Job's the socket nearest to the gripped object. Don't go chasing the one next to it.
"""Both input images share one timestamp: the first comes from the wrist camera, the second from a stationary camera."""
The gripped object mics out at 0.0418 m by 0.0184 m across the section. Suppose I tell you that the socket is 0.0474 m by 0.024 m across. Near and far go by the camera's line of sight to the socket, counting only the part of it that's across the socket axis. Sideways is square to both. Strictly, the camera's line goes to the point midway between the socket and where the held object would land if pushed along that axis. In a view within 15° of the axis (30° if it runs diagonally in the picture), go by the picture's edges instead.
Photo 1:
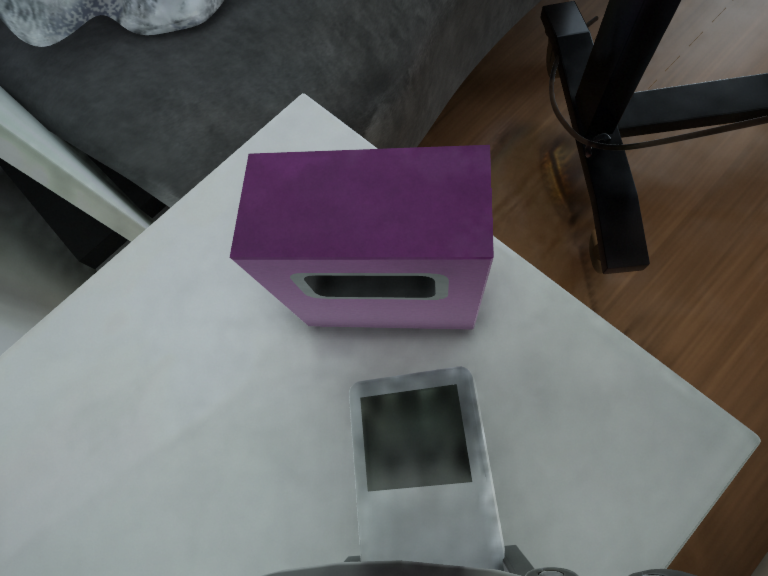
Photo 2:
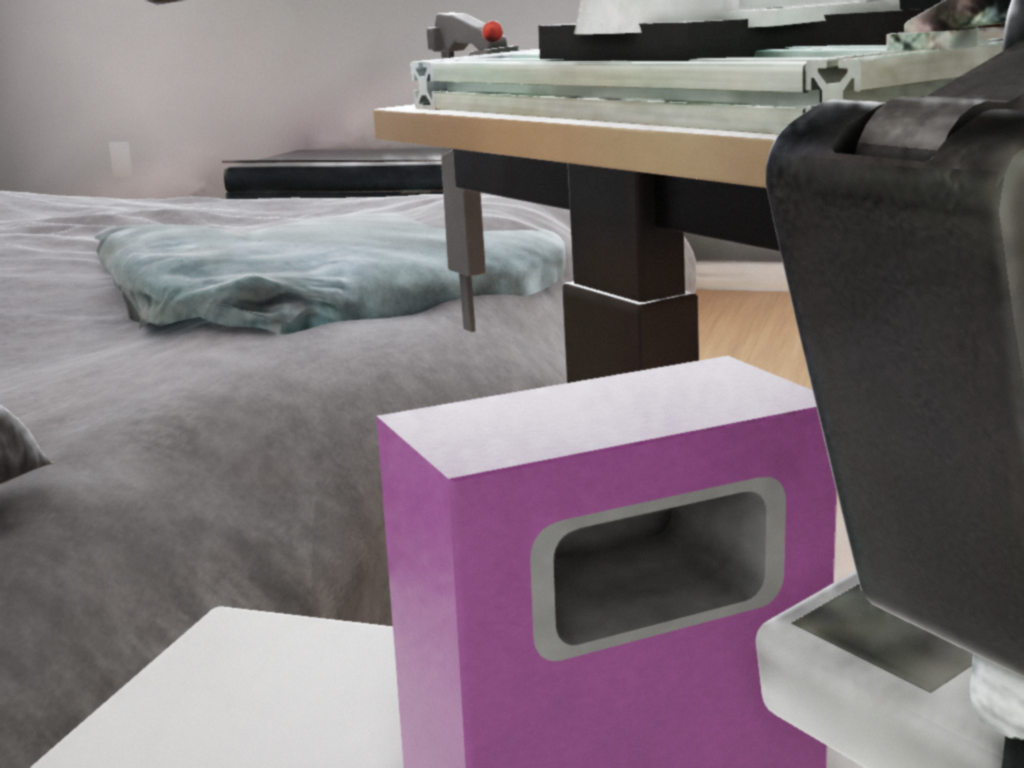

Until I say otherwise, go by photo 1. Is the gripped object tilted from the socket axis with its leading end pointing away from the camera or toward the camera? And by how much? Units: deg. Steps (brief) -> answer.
If it were straight, the gripped object would be seen about 82° from end-on
It's seen about 81° from end-on
Its back end leans 82 - 81 = 1° toward the camera, so its leading end points away from the camera
Answer: Away, 1°
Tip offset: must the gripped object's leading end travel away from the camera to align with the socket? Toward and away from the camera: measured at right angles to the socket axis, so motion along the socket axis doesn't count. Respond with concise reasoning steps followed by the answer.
Photo 1: leading end at [411, 376], socket at [371, 287]
Photo 2: leading end at [835, 617], socket at [664, 566]
Let g be the gap along the axis, d the offset away from photo 1's camera, and s the offset to the right in photo 1
s ≈ 15.7 mm
In photo 1 it looks 29.6 mm out along the axis: 0.94 g + 0.33 d - 0.02 s = 29.6
In photo 2 it looks -10.7 mm across the axis (down is positive): 0.81 d - 0.59 s = -10.7
Solving: g = 32.4 mm, d = -1.8 mm
Answer: Yes
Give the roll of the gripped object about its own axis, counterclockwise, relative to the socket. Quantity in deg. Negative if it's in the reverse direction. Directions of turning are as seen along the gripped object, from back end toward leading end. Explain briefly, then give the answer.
Across its leading end, its midline runs from [356, 384] to [469, 367]
Matched to the socket, that would run from [353, 383] to [469, 369]
So it's rolled about 8° counterclockwise
Answer: 8
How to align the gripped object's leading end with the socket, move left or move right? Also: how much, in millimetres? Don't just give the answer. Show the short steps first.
Leading end at [411, 376], socket at [371, 287]
Gap along the axis ≈ 32.2 mm
Pushed straight in, it lands at [413, 287]
Its miss has a component of 42.5 px right
Scale that way ≈ 2.7 px/mm
Offset = 42.5 / 2.7 = 15.7 mm
Answer: Left, 15.7 mm
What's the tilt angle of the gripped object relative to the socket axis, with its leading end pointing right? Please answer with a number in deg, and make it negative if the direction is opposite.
-9
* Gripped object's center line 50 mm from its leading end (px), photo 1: [431, 542]
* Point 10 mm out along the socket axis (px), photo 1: [369, 313]
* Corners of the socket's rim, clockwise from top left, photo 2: [552, 534], [766, 486], [764, 595], [556, 650]
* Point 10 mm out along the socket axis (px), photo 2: [691, 586]
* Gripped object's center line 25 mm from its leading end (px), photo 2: [953, 673]
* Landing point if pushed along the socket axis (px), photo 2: [732, 550]
